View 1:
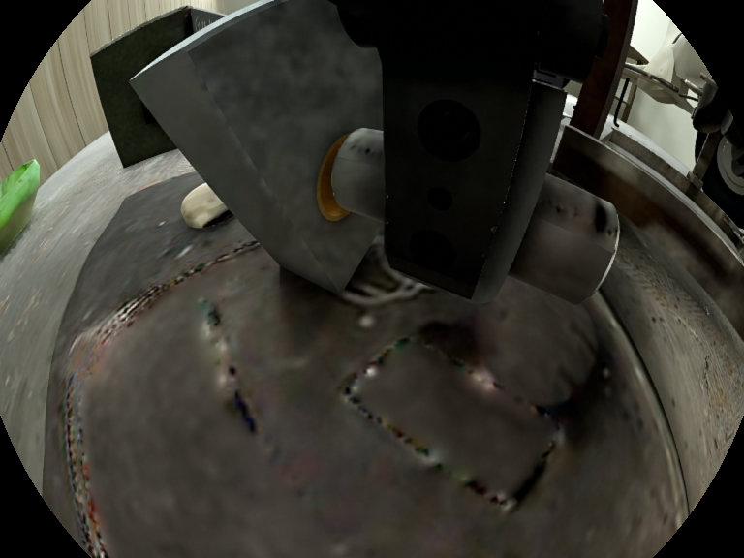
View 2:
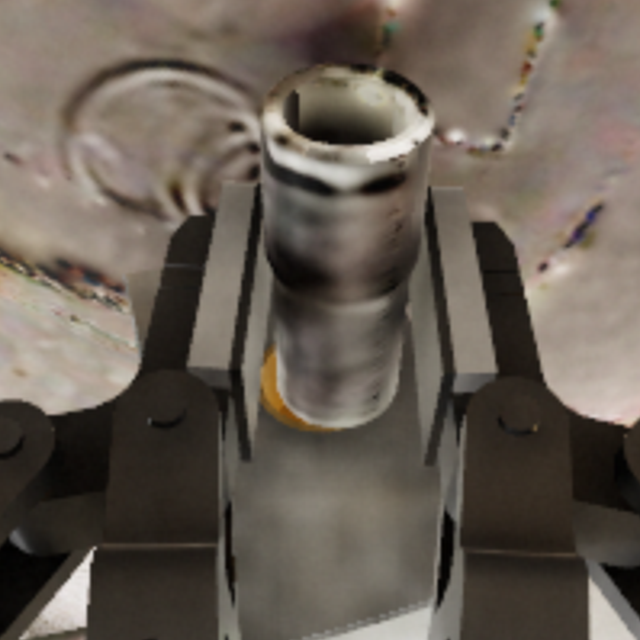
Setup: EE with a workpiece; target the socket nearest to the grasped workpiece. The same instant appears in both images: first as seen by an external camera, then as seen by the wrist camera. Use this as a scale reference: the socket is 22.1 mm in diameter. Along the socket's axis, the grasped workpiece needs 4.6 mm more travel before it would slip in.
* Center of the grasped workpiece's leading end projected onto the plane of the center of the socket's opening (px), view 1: [339, 164]
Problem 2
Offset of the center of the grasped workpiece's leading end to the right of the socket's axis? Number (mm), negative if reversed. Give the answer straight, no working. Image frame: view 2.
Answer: 2.7
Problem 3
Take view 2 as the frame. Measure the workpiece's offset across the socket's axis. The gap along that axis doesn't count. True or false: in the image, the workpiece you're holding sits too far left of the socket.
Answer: False
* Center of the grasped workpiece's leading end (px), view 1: [354, 168]
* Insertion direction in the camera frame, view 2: [0.02, 0.84, 0.55]
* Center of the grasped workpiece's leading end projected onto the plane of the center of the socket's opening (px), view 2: [336, 399]
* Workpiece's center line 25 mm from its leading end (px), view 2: [340, 285]
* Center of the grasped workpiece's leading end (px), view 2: [337, 383]
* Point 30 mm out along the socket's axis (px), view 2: [322, 259]
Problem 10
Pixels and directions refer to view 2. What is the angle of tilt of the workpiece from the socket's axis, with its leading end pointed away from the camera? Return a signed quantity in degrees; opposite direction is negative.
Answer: 1
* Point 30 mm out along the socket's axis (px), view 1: [453, 211]
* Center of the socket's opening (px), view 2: [321, 377]
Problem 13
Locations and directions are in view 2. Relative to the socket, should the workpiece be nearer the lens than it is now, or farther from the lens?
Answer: Farther
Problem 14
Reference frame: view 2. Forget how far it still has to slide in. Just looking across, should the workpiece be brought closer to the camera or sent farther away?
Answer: farther away
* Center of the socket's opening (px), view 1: [346, 177]
